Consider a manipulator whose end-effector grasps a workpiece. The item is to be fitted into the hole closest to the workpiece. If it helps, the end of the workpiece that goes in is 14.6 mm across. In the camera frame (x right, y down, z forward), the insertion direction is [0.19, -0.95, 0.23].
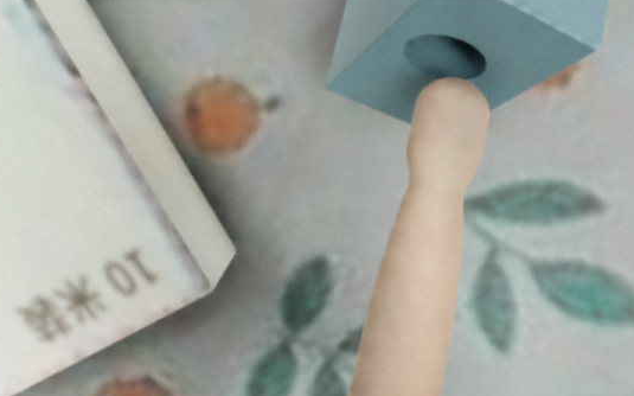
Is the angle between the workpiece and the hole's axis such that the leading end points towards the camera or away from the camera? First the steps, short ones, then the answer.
If it were straight, the workpiece would be seen about 62° from end-on
It's seen about 65° from end-on
Its rear end leans 65 - 62 = 3° away from the camera, so its leading end points towards the camera
So: Towards
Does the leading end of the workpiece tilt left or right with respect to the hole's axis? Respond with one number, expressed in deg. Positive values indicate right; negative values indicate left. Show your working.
Leading end at (458, 81)
50 mm back along its center line: (407, 328)
If it were straight, that would be at (406, 326)
The difference has a component of 1.4 px right
At about 5.44 px/mm, that's 1.4 / 5.44 = 0.3 mm
Its rear end leans asin(0.3 / 50) = 0° that way
So: 0
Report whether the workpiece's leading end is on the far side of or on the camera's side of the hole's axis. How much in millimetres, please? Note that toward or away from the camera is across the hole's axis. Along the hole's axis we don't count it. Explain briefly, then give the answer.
Leading end at (458, 81), hole at (444, 58)
Gap along the axis ≈ 2.9 mm
Pushed straight in, it lands at (461, 68)
Its miss has a component of 5.8 px away from the camera
Scale that way ≈ 2.54 px/mm
Offset = 5.8 / 2.54 = 2.3 mm
So: 2.3 mm to the far side
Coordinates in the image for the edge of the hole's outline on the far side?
(441, 78)
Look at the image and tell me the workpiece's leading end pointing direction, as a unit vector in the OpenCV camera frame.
[0.19, -0.96, 0.18]
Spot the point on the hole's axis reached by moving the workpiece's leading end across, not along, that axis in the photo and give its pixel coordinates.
(441, 71)
